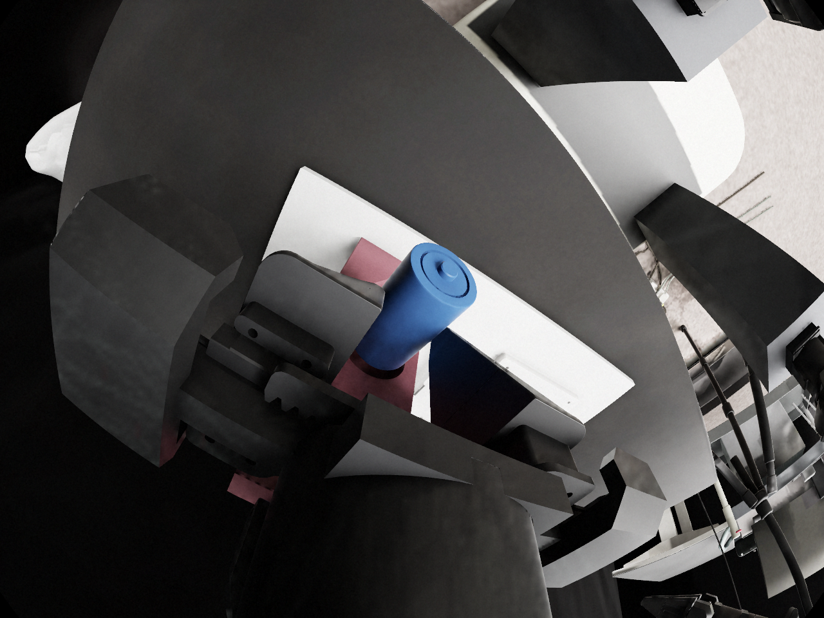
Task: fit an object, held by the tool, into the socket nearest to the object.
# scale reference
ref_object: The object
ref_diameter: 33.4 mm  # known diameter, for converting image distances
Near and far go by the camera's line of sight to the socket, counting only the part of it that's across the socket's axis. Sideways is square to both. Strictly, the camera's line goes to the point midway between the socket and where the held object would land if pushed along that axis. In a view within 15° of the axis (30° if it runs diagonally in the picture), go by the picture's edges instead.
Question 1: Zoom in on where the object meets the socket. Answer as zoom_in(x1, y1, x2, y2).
zoom_in(310, 260, 510, 460)
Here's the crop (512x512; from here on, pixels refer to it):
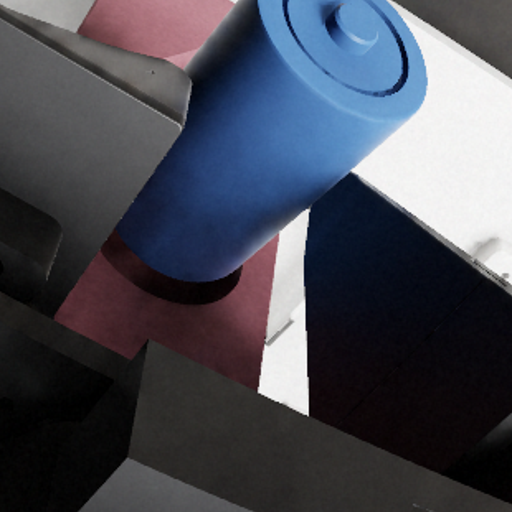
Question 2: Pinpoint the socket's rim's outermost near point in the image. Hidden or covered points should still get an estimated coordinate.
(126, 279)
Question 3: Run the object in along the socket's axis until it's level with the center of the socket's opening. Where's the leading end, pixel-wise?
(169, 220)
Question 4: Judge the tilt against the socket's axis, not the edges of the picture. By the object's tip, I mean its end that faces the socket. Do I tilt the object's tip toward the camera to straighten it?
Yes.
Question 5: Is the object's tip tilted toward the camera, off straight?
No.
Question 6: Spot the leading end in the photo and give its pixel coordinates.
(179, 208)
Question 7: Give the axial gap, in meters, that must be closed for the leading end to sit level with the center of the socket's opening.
0.0041 m
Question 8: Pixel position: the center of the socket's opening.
(166, 228)
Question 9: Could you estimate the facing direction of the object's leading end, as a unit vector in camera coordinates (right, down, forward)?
[-0.52, 0.54, 0.66]
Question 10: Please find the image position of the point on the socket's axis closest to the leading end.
(175, 216)
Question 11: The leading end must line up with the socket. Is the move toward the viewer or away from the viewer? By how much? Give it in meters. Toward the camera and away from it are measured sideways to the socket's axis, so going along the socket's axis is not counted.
0.0028 m toward
